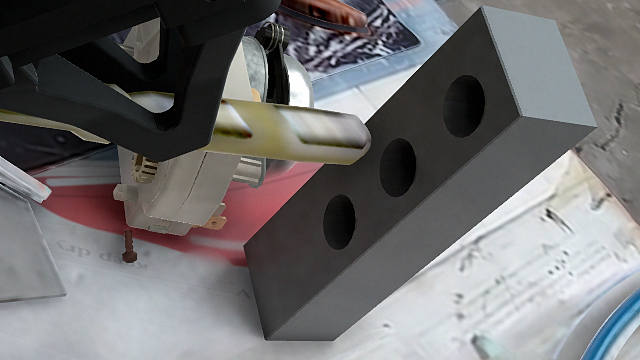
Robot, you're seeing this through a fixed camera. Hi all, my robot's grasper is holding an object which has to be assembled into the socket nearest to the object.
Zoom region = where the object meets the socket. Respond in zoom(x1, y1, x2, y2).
zoom(210, 0, 480, 270)
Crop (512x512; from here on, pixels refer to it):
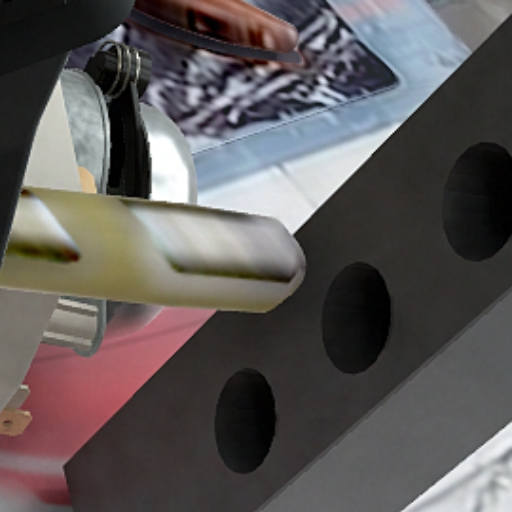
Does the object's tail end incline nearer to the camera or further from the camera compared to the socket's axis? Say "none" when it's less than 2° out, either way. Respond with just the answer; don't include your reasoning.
none
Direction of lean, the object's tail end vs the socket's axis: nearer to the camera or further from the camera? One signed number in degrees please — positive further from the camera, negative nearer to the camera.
1
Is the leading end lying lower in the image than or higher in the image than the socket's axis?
higher
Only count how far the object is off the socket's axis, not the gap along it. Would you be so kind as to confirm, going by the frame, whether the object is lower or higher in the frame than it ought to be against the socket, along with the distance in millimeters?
Higher, 6.2 mm
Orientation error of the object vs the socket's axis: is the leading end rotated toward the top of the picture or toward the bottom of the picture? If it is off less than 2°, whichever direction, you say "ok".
ok
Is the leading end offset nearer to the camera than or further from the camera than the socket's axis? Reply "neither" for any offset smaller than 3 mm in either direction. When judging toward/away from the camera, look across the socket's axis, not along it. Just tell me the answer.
further
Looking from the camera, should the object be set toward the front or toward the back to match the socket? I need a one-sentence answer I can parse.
It should be set toward the front.
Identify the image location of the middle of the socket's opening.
[355, 318]
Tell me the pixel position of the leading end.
[294, 267]
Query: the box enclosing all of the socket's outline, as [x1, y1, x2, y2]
[321, 262, 390, 373]
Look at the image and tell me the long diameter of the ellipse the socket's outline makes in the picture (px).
112
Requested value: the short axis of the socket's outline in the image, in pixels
68
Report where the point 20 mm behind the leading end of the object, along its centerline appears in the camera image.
[176, 255]
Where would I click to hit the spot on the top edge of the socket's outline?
[362, 261]
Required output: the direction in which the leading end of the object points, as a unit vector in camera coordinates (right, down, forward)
[0.84, 0.07, 0.54]
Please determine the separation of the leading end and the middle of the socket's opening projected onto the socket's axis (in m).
0.0067
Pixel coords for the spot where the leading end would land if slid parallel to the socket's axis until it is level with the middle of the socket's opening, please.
[331, 272]
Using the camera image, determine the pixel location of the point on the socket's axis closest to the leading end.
[317, 314]
